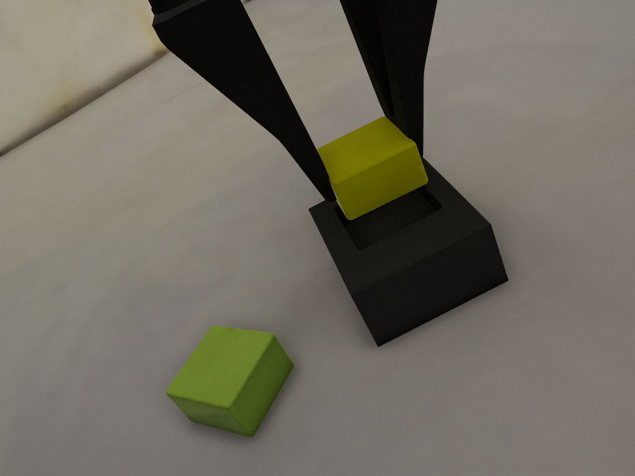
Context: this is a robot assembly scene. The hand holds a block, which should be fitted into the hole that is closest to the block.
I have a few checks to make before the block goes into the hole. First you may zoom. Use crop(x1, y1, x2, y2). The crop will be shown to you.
crop(280, 110, 490, 320)
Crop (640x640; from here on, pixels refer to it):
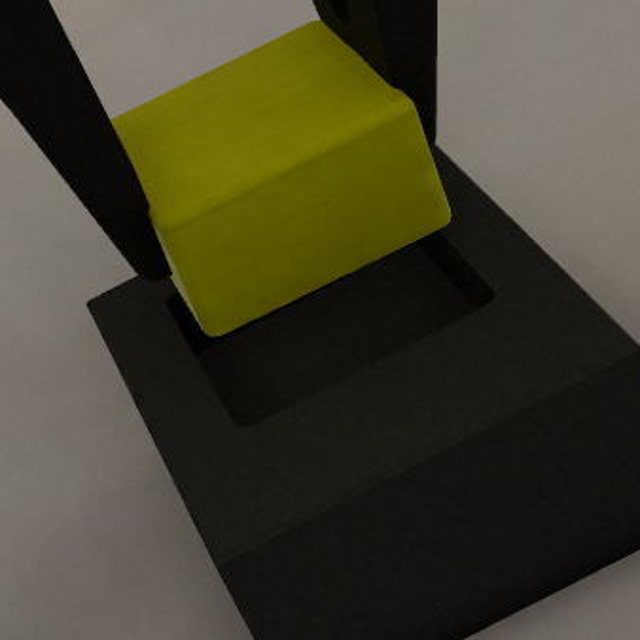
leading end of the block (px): (290, 229)
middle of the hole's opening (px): (320, 298)
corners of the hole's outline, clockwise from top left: (162, 299), (392, 180), (500, 297), (238, 432)
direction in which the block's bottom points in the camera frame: [0.37, 0.76, 0.53]
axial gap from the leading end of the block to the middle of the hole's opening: 8.3 mm
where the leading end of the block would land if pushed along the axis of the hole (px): (316, 288)
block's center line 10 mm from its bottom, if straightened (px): (258, 154)
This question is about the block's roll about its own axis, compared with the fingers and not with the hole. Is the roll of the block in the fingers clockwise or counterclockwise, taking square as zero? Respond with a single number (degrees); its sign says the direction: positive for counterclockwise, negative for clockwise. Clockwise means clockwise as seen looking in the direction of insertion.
0
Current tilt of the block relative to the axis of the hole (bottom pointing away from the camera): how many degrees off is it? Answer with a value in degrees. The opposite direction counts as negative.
-1
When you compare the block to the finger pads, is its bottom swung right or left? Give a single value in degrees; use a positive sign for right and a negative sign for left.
0
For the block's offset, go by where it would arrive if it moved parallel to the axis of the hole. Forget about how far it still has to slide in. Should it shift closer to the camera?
Yes
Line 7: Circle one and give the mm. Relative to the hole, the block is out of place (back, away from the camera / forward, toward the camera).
Back, away from the camera, 2.2 mm
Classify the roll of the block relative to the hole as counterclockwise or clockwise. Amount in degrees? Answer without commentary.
0°
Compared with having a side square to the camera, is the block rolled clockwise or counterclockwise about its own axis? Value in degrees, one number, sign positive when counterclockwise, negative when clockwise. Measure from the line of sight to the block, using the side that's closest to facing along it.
8
